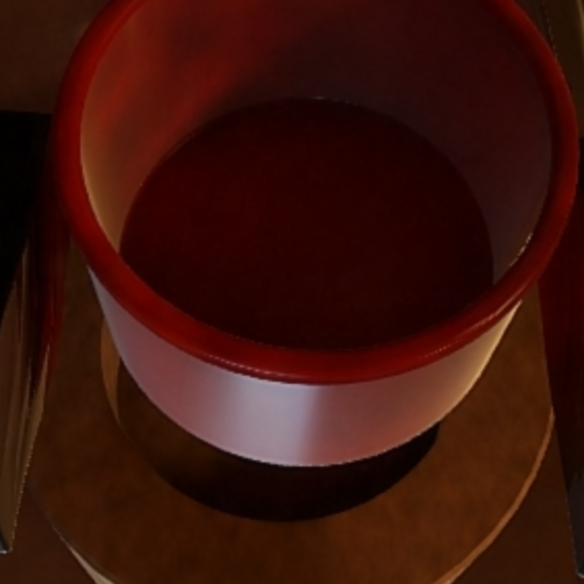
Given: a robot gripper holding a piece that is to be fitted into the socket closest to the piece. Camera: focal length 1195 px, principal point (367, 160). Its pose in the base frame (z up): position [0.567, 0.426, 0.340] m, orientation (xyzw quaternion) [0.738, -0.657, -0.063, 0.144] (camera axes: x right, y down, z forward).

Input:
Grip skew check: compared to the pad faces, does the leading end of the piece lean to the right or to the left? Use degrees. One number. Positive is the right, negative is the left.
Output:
-0.1
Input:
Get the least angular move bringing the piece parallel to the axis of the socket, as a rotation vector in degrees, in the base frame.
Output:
[0, -1, 0]
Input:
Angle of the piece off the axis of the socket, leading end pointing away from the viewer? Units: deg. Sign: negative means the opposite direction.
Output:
-0.9
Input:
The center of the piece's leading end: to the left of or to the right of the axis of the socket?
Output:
Right
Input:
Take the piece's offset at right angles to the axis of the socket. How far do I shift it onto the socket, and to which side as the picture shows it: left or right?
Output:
2.0 mm to the left
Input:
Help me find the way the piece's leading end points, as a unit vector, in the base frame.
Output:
[-0.71, -0.08, -0.70]
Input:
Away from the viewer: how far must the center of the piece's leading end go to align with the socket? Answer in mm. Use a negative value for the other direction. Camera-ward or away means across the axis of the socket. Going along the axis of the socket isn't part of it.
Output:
-0.9
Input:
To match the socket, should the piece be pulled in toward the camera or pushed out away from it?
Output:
Pulled in
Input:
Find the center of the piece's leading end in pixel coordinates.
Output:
(307, 267)
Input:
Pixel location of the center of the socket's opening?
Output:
(285, 336)
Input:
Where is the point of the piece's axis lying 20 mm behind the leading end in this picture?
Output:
(313, 193)
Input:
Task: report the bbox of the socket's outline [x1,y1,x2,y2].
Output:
[101, 175, 464, 520]
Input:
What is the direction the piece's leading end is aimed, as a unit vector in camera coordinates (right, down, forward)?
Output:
[-0.08, 0.48, 0.88]
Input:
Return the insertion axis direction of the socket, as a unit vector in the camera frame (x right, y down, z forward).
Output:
[-0.08, 0.46, 0.88]
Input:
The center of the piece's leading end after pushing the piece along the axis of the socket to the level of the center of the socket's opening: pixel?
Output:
(300, 331)
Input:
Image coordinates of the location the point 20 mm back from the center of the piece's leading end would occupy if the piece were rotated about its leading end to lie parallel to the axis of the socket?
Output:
(314, 196)
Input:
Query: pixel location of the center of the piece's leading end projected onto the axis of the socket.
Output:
(289, 272)
